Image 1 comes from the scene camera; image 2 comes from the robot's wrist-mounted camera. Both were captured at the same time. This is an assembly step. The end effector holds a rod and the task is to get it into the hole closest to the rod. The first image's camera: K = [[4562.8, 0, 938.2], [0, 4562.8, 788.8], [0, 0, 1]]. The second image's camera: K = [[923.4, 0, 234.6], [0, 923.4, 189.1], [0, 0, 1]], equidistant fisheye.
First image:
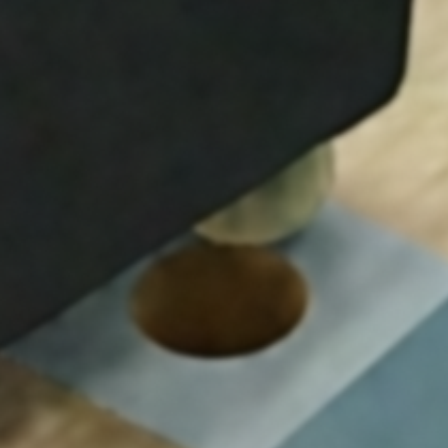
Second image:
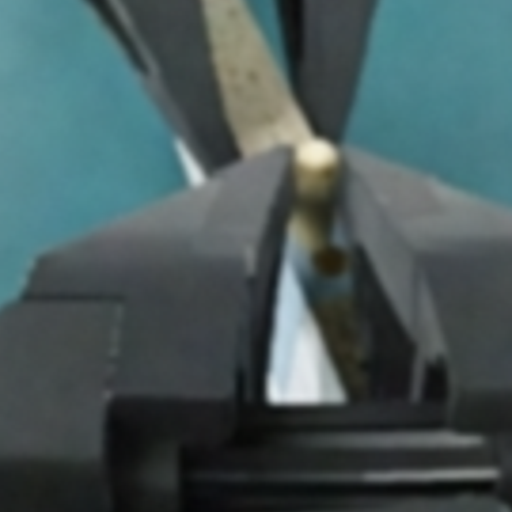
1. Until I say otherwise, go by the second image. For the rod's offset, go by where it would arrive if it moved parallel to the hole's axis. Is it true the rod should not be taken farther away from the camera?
Yes

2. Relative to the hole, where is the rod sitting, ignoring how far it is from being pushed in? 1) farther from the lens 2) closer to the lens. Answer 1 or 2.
1

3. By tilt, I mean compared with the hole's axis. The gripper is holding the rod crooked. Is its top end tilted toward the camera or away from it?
toward

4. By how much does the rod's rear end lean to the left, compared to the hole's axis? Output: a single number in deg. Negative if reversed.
4.0

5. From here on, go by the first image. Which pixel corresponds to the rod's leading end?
[253, 201]

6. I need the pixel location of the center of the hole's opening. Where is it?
[220, 300]

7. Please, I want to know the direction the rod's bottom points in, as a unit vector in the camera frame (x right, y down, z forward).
[0.02, 0.72, 0.69]

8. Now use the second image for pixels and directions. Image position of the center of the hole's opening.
[330, 260]

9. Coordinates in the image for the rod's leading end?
[313, 238]

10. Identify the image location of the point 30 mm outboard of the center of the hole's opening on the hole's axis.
[350, 156]

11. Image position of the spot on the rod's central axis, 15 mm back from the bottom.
[315, 190]

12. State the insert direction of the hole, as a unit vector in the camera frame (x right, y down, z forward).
[-0.04, 0.65, 0.76]

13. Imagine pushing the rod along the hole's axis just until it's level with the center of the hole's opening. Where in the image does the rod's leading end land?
[312, 243]

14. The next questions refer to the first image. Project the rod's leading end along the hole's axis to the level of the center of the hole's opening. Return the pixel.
[255, 228]

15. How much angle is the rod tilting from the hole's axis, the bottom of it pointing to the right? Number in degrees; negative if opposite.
3.1

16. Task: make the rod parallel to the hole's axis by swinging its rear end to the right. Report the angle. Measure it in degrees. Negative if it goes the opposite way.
3.1
